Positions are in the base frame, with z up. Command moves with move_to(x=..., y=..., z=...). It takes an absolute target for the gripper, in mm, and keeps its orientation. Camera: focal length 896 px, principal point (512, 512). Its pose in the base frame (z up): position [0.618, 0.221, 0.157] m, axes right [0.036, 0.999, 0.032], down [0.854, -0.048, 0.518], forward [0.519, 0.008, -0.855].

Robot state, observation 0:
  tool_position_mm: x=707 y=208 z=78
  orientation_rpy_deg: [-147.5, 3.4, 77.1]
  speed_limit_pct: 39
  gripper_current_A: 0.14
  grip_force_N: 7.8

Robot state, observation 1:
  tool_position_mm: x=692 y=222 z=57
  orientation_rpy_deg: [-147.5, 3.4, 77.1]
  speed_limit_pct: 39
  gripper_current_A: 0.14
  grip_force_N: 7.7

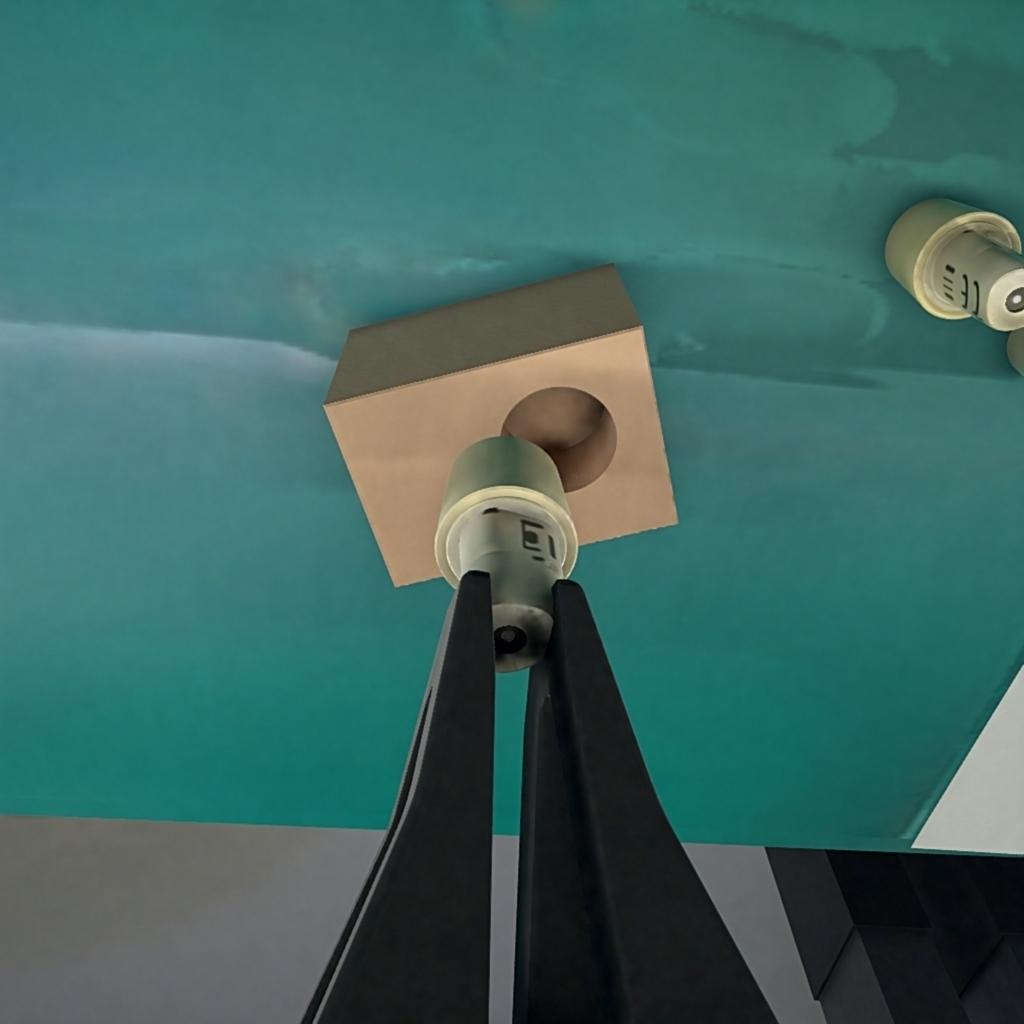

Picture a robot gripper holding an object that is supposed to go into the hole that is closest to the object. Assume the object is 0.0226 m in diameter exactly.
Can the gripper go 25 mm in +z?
move_to(x=692, y=222, z=82)
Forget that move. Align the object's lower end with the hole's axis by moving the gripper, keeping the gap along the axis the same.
move_to(x=697, y=233, z=57)
